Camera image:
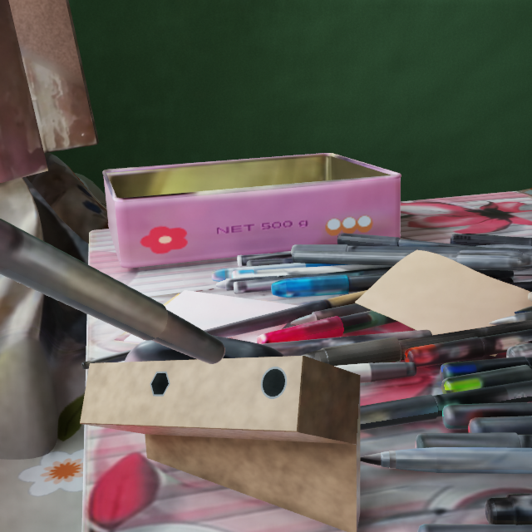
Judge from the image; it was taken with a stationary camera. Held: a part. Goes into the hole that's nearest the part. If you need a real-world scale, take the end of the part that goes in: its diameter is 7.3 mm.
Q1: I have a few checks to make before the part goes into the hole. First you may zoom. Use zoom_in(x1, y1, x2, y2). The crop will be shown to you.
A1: zoom_in(120, 250, 300, 430)
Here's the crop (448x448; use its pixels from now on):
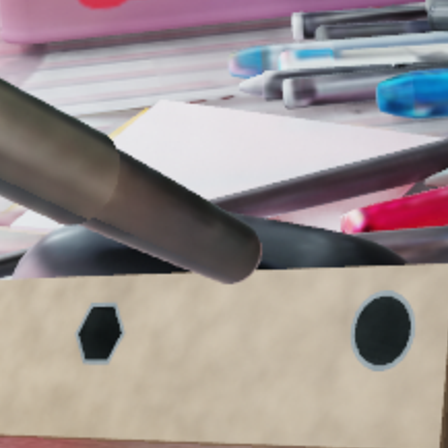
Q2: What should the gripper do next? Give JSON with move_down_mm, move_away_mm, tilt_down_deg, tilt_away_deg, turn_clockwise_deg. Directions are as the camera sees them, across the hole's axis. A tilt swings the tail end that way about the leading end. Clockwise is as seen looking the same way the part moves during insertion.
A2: {"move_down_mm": 3.2, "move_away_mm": -0.2, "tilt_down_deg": 6, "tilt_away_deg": 3, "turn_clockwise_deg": 0}
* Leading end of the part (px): [241, 257]
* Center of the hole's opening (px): [382, 330]
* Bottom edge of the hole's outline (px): [372, 364]
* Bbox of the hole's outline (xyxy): [354, 295, 411, 365]
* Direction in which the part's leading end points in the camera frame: [0.53, 0.38, 0.76]
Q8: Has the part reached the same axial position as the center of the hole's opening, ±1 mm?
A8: No
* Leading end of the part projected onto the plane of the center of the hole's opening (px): [388, 302]
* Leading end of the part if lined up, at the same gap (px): [233, 288]
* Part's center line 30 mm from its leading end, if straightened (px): [29, 192]
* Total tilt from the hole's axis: 7°
